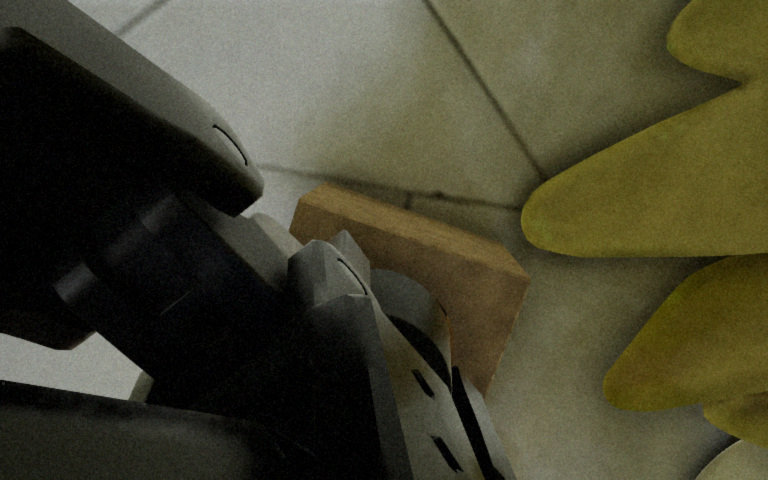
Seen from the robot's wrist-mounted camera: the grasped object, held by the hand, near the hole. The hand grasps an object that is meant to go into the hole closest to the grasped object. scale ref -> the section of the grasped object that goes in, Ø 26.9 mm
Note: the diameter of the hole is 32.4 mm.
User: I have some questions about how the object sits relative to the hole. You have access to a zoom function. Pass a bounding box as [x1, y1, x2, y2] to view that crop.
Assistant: [200, 100, 580, 480]
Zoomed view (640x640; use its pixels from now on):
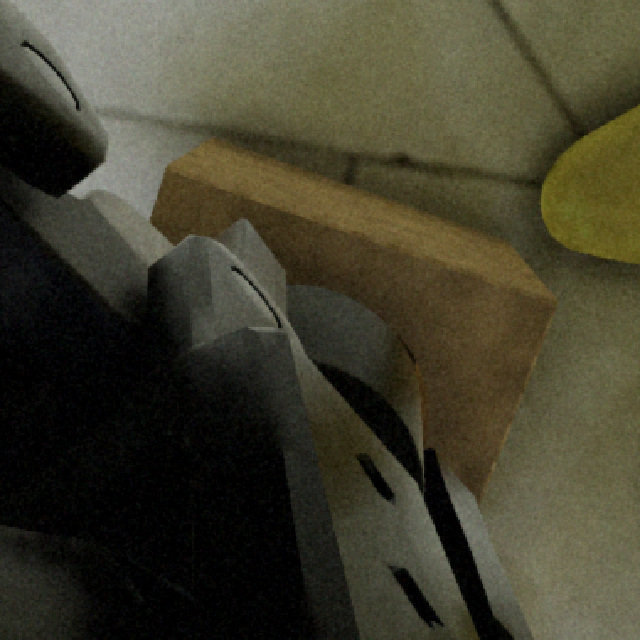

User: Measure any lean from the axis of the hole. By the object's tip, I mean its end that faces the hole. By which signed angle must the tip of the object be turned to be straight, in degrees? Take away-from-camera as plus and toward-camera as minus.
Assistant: +5.1°

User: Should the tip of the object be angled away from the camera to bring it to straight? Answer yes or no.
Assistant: yes

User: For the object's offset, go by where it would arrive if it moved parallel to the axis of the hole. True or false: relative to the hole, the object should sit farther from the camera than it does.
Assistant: True

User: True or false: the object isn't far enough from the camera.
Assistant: True

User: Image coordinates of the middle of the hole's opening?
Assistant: x=295, y=416

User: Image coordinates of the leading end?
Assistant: x=294, y=402

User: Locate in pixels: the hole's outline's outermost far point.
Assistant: x=275, y=542

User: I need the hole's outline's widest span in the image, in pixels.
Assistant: 268 px

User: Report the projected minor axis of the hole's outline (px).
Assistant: 254 px

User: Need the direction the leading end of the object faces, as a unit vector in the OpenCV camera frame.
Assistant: [0.05, -0.23, 0.97]

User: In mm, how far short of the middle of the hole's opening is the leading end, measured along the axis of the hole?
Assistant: 16 mm

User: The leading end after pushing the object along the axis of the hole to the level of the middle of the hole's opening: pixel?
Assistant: x=300, y=364
